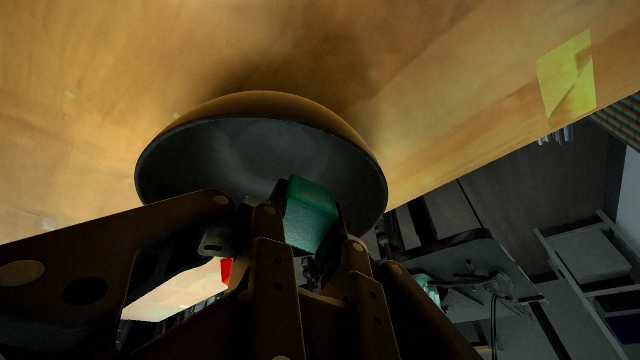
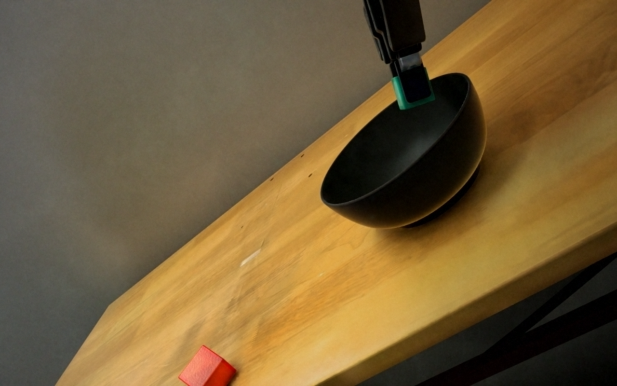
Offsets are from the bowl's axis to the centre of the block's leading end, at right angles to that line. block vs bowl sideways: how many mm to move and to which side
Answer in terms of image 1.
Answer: 21 mm, left

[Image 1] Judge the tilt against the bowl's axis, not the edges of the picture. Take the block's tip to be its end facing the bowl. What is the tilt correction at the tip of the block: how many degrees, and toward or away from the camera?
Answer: 26° toward the camera

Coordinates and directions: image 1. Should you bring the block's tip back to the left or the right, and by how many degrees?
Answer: The left, 2°

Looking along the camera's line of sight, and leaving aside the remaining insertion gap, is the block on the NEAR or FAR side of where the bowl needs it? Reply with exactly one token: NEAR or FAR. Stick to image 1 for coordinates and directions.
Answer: NEAR

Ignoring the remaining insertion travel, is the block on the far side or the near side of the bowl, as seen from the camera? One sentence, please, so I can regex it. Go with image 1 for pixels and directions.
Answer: It is on the near side.
